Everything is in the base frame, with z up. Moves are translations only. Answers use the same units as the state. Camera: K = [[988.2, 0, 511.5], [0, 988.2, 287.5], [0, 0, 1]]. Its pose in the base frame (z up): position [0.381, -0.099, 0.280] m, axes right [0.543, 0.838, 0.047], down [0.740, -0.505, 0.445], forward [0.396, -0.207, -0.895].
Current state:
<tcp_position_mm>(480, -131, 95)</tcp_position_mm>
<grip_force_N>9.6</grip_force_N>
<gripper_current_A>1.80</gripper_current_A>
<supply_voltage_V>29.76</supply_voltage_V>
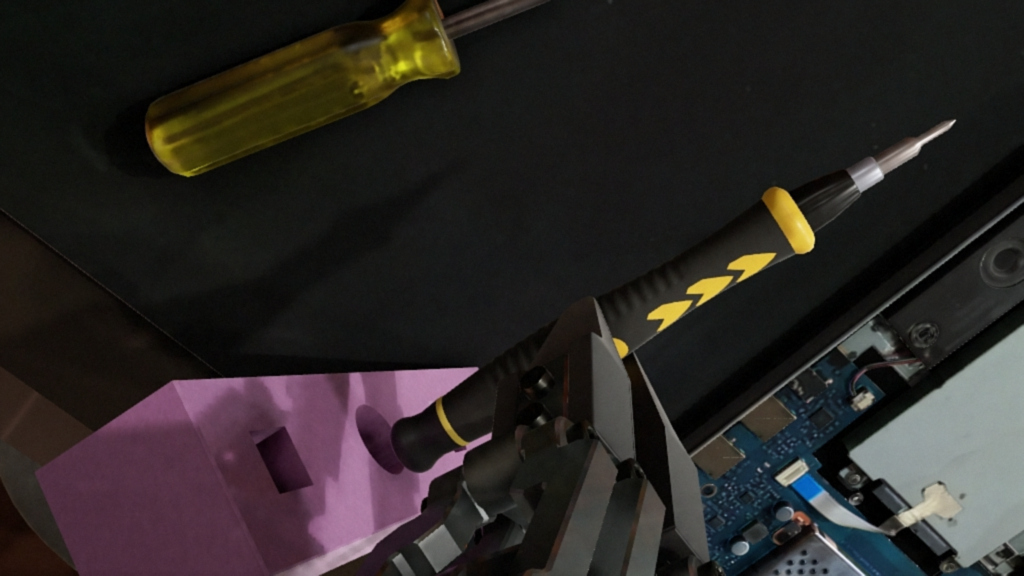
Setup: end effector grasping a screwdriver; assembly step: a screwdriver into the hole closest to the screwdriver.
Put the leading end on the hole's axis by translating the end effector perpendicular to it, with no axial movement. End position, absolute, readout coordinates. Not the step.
(478, -131, 89)
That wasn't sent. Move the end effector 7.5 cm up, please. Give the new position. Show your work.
Now at (480, -131, 95)
Move by (0, 0, 75)
x: 480 + 0 = 480
y: -131 + 0 = -131
z: 95 + 75 = 170
So: (480, -131, 170)
